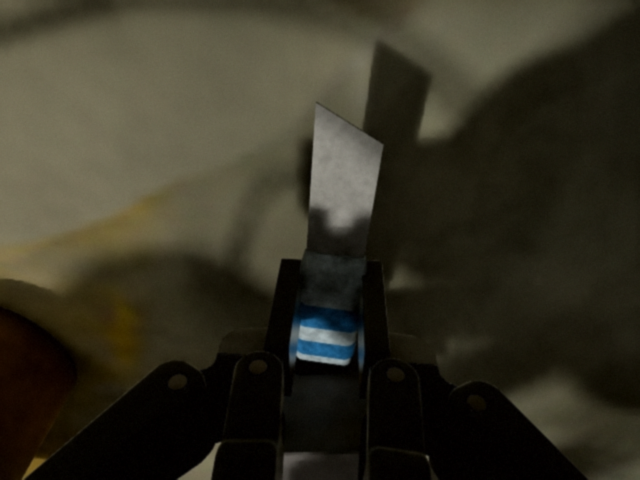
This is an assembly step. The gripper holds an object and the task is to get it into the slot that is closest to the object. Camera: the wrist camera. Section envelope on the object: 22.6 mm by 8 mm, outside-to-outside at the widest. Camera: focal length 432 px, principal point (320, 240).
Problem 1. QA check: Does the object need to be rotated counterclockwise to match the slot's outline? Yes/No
Yes
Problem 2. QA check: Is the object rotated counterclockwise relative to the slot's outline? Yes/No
No
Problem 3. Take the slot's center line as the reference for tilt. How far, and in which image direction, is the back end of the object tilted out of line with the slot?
10° to the right
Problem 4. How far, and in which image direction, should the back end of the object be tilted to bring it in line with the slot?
10° to the left
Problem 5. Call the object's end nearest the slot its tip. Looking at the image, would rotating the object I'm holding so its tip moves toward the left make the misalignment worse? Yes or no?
Yes
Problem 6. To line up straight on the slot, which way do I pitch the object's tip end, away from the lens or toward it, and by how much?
Toward the lens, 3°
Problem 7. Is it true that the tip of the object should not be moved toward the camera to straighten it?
No
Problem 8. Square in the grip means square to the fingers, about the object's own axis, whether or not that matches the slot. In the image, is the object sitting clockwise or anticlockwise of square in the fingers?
clockwise
